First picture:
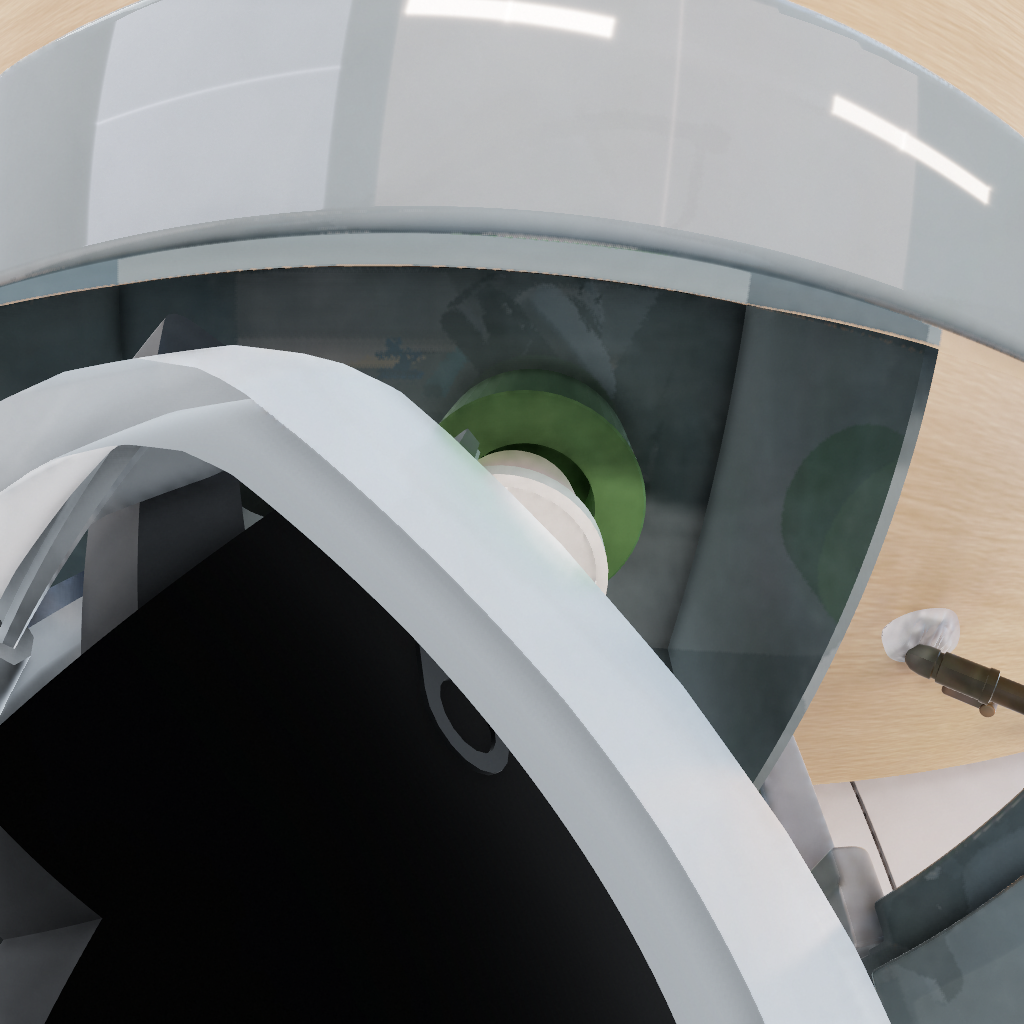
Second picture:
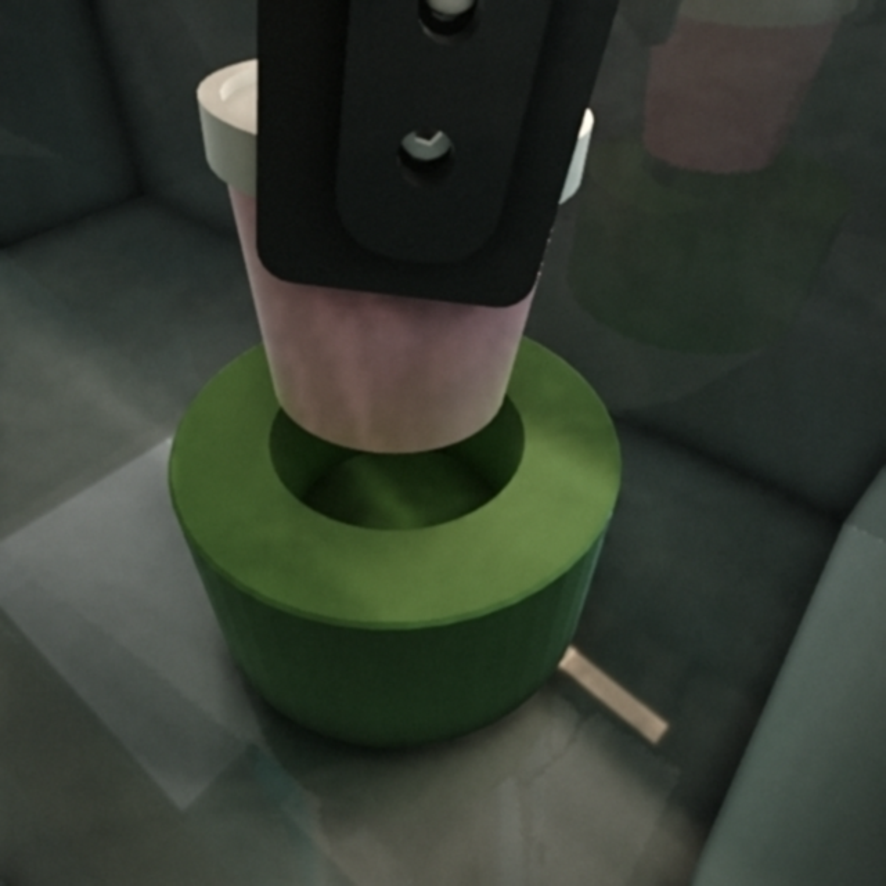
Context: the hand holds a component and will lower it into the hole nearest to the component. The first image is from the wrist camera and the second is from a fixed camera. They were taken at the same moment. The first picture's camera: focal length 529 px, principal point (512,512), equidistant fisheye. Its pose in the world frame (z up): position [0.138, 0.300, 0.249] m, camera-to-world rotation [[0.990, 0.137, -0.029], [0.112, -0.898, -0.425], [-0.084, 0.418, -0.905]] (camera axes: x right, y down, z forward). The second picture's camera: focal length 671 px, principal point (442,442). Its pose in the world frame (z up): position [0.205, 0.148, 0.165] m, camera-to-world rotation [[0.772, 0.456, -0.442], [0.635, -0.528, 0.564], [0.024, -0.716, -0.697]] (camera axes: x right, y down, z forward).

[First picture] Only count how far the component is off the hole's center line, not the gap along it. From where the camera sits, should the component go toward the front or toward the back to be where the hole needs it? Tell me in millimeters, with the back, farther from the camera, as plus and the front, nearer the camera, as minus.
+2.6 mm
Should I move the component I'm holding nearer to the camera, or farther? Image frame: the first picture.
I should move it farther.
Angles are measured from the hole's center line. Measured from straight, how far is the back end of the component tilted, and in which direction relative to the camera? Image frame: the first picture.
5°, toward the camera
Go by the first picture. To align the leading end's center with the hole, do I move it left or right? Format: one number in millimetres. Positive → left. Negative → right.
-4.1
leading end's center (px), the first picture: (513,512)
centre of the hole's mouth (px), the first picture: (525,509)
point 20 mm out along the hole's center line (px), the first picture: (522,534)
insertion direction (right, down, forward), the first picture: [0.08, -0.42, 0.90]
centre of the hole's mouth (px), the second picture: (398,430)
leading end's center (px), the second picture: (391,377)
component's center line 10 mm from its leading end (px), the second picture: (392,333)
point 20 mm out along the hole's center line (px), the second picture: (395,348)
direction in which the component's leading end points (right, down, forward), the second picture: [-0.08, 0.76, 0.65]
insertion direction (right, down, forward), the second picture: [-0.02, 0.72, 0.70]
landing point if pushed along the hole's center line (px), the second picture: (392,414)
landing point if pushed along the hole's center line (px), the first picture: (515,501)
